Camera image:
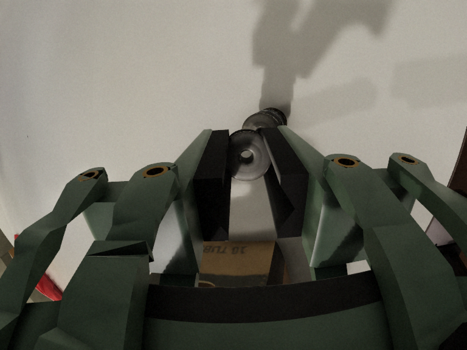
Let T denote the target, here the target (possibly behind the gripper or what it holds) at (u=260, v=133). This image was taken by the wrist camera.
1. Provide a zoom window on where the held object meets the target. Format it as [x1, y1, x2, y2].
[190, 100, 300, 210]
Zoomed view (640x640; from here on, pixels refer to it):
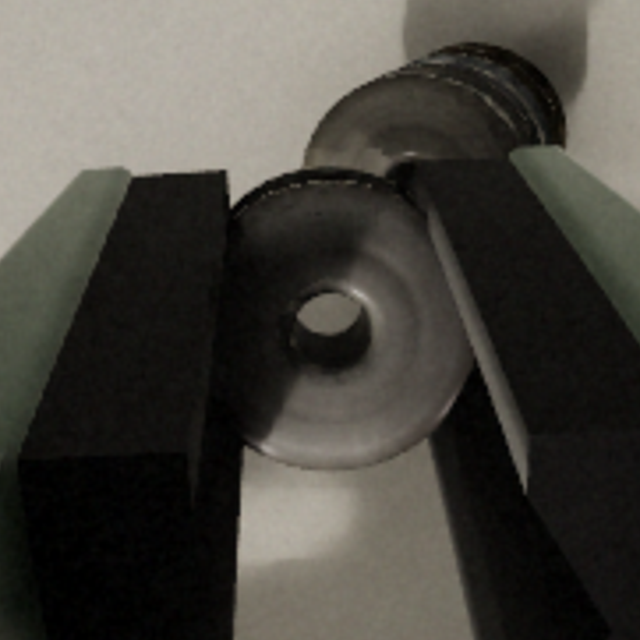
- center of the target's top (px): (411, 192)
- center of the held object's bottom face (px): (327, 299)
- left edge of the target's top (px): (297, 184)
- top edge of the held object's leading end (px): (329, 165)
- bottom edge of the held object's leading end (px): (325, 427)
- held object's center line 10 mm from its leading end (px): (331, 326)
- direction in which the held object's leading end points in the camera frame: [0.03, -0.31, 0.95]
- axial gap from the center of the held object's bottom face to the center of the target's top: 18.4 mm
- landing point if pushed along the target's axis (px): (374, 247)
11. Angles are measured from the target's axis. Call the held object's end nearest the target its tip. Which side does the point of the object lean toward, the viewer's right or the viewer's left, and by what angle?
The viewer's left, 16°
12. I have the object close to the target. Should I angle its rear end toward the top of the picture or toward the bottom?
Bottom
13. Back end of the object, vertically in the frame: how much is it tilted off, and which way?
5°, up
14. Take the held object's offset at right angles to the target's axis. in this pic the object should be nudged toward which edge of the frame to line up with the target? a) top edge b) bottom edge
a
